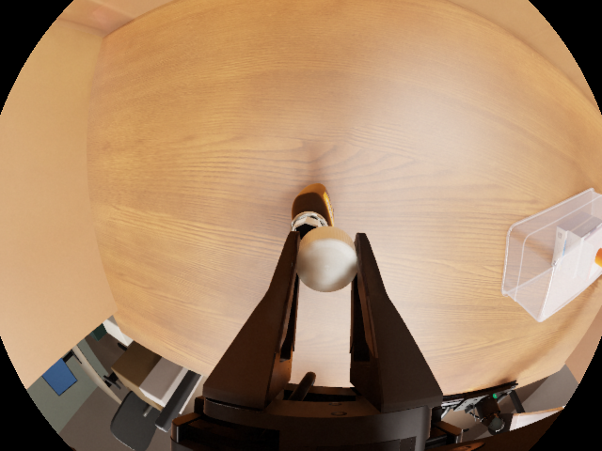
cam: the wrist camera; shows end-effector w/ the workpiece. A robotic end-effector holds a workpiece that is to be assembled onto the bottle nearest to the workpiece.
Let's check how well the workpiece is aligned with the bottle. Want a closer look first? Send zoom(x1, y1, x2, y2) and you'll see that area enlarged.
zoom(290, 190, 420, 320)
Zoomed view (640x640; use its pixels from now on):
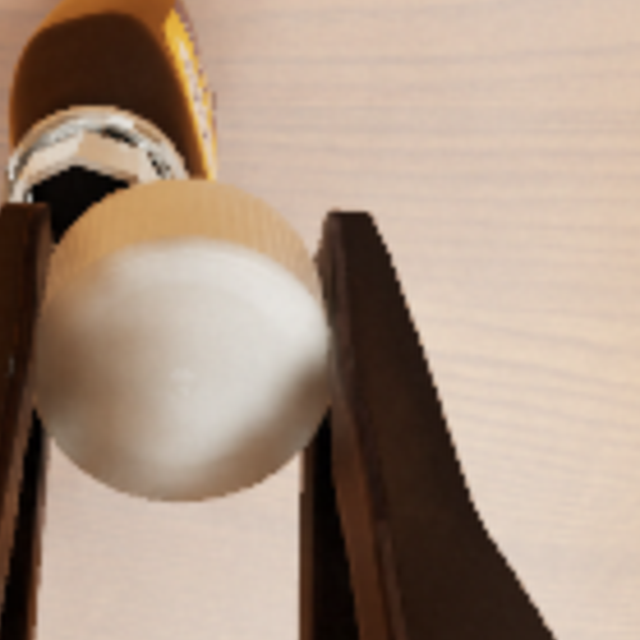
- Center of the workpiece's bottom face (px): [180, 310]
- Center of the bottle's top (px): [82, 235]
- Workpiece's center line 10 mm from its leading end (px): [181, 354]
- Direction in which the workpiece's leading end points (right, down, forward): [0.10, -0.32, 0.94]
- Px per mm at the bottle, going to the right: 6.9
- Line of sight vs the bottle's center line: 23°
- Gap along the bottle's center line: 41 mm
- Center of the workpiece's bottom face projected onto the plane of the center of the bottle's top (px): [195, 186]

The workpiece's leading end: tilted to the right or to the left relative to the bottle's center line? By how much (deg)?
3° left

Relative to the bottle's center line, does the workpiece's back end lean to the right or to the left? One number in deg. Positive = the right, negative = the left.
+3

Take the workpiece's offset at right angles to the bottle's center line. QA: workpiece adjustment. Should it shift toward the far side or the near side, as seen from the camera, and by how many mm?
Far side, 11 mm

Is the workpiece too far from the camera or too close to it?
Too close to the camera, by 11 mm.
